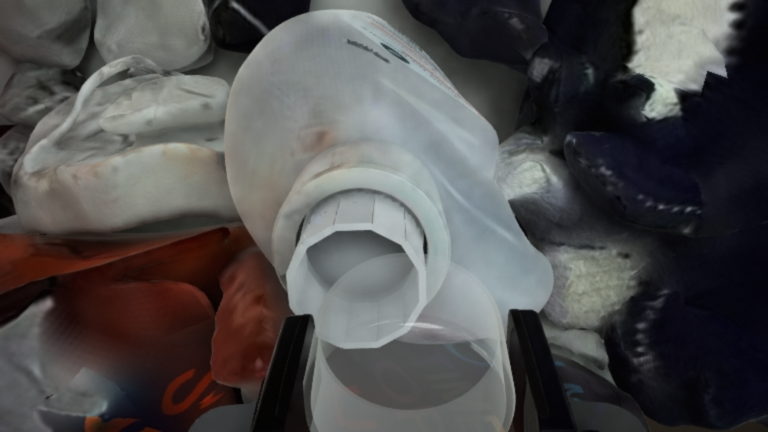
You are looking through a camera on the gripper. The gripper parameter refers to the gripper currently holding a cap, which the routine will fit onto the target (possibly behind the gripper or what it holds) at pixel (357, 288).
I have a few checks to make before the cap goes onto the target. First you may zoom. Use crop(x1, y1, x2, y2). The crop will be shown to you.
crop(200, 32, 600, 432)
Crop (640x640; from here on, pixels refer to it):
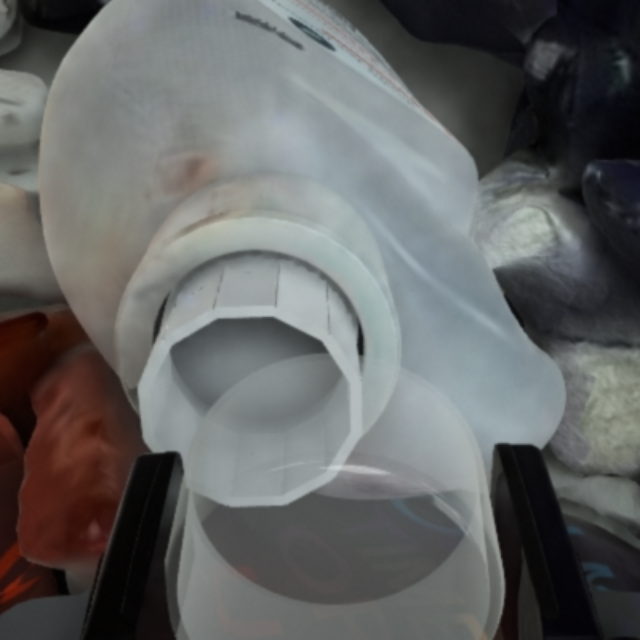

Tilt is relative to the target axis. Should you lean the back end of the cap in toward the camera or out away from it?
toward

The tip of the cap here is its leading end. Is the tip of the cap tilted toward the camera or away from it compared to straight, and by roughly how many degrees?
Toward the camera, 2°

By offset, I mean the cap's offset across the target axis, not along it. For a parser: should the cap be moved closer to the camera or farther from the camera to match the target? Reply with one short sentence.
It should be moved closer to the camera.

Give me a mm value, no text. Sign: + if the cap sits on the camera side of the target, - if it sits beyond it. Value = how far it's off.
-1.2
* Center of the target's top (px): [251, 410]
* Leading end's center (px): [333, 488]
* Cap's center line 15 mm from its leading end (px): [334, 550]
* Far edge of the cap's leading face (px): [327, 608]
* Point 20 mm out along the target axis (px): [243, 470]
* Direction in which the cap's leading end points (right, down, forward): [0.04, -0.38, 0.93]
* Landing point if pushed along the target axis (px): [330, 419]
